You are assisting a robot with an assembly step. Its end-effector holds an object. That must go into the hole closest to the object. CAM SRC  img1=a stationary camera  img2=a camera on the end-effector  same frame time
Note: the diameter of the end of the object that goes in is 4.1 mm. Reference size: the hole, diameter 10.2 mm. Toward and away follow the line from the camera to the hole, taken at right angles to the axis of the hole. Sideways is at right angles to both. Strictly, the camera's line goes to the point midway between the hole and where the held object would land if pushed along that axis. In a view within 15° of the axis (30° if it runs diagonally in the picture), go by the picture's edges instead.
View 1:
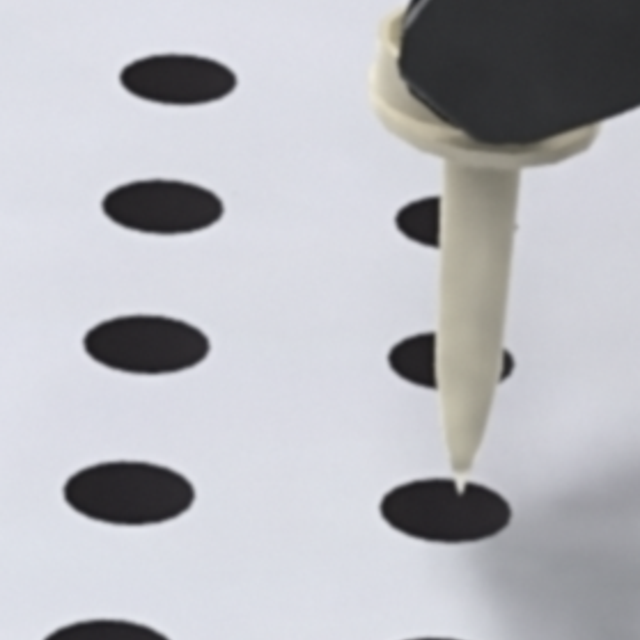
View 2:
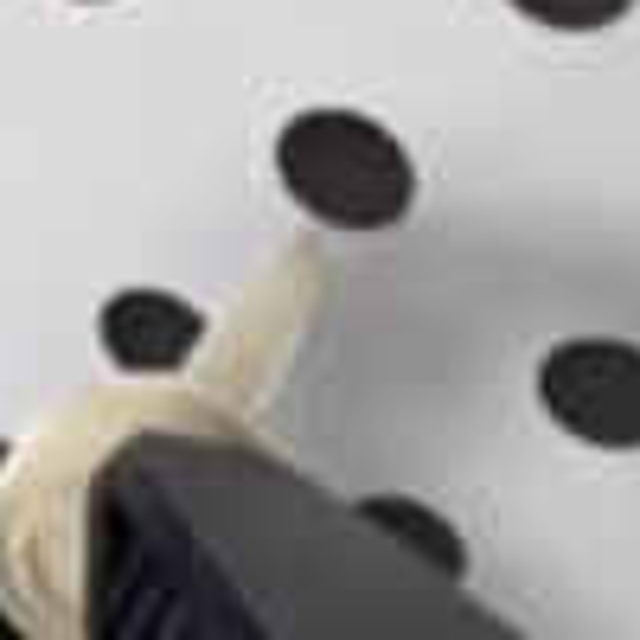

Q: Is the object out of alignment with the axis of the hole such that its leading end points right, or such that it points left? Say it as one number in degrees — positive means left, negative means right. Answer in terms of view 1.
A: 0

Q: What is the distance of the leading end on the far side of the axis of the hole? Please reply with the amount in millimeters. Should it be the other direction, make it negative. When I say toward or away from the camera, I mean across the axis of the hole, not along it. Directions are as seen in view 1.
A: -2.5

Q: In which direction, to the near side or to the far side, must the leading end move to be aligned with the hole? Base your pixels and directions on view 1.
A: far side

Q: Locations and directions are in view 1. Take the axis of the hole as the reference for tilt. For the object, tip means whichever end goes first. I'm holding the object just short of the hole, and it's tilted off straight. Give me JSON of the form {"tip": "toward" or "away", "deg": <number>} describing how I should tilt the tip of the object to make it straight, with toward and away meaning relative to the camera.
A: {"tip": "away", "deg": 3}

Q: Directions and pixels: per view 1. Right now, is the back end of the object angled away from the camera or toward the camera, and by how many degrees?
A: Away from the camera, 3 degrees
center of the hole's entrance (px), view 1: (445, 510)
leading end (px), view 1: (459, 495)
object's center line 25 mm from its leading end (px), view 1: (479, 197)
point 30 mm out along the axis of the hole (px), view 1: (467, 163)
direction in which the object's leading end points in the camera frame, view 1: [-0.05, 0.90, 0.44]
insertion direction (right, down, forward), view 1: [-0.04, 0.87, 0.49]
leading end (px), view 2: (320, 221)
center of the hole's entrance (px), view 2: (344, 170)
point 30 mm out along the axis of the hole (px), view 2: (171, 444)
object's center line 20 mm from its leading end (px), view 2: (219, 393)
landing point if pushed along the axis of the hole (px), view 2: (334, 199)
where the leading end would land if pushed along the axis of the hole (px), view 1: (457, 527)
